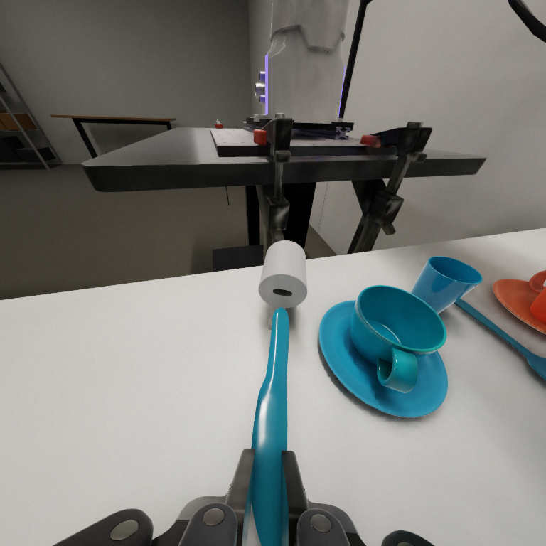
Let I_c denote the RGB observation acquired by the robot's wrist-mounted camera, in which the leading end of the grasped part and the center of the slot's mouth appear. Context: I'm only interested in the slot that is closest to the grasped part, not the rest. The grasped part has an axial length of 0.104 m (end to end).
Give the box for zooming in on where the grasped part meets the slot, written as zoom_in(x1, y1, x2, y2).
zoom_in(210, 270, 320, 380)
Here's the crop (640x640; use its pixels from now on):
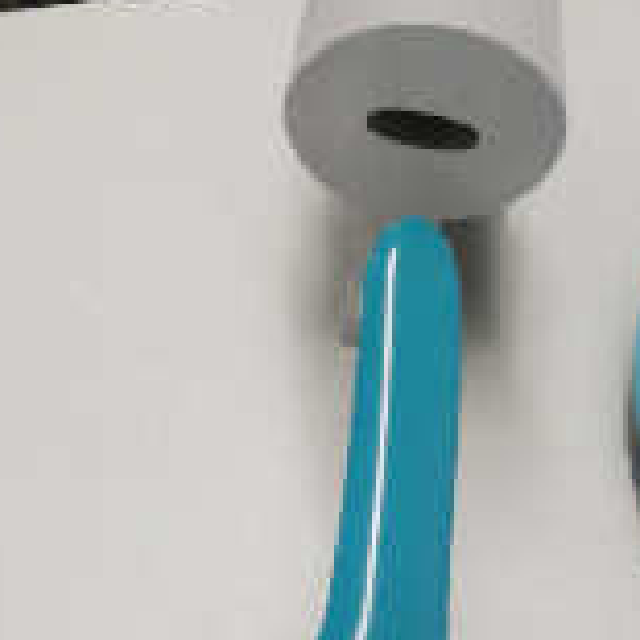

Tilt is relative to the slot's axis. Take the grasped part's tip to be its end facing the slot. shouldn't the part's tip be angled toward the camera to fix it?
no

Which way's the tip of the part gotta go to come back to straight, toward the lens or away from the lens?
Away

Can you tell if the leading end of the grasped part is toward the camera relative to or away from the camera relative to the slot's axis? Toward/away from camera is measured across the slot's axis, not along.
Away

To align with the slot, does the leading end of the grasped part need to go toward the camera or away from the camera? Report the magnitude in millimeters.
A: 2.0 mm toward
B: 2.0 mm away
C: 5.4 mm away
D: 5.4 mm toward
D

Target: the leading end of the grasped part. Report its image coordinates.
[415, 220]

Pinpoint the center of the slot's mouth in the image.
[422, 130]

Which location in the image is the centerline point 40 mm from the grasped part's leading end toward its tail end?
[392, 565]

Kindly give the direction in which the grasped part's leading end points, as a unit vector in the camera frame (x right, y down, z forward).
[0.09, -0.74, 0.66]

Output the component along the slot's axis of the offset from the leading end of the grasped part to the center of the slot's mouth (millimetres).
10.5 mm

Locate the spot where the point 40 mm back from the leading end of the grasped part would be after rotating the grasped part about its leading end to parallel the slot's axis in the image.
[387, 545]

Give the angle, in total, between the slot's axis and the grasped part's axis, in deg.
8 degrees

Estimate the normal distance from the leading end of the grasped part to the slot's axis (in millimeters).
5.4 mm
